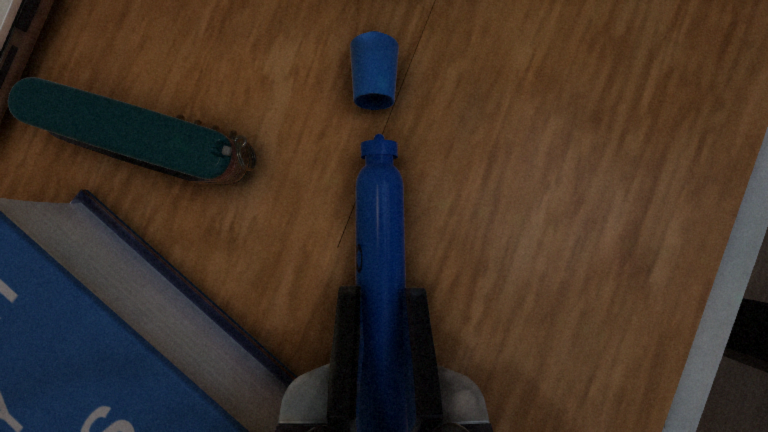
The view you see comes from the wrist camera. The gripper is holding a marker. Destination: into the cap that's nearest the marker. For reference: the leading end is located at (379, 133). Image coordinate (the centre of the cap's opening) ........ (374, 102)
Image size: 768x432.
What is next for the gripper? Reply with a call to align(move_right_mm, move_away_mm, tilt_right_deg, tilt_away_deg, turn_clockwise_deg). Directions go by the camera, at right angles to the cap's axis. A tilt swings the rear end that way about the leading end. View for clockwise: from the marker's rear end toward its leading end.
align(-1.9, 6.7, -1, -4, 0)
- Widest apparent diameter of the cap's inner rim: 38 px
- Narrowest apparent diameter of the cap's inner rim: 16 px
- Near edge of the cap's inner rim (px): (374, 93)
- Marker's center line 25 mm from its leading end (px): (379, 205)
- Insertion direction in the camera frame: [0.01, -1.00, 0.06]
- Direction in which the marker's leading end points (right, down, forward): [-0.01, -1.00, -0.01]
